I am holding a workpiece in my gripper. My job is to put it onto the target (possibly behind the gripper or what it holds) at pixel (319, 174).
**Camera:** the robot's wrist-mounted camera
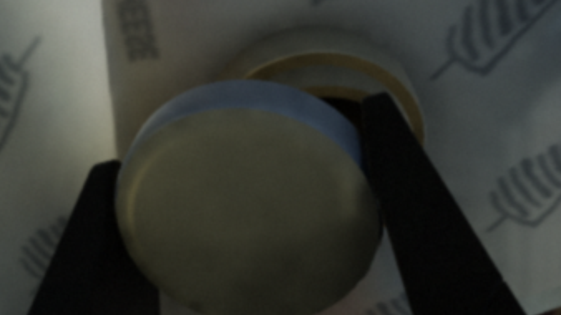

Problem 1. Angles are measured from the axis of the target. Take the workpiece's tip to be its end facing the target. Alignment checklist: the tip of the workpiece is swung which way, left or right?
right

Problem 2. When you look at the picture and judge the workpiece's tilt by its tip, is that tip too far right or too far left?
The tip is too far right.

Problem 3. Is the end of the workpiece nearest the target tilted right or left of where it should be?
right

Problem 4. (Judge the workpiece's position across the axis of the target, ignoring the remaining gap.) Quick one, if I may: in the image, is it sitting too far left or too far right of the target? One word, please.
left

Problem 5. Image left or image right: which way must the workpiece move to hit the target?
Image right

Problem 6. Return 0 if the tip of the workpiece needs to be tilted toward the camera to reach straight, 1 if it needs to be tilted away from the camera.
0

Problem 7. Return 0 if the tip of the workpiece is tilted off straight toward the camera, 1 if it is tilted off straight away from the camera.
1

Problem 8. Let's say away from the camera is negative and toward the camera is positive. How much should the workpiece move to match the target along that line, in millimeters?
-5 mm
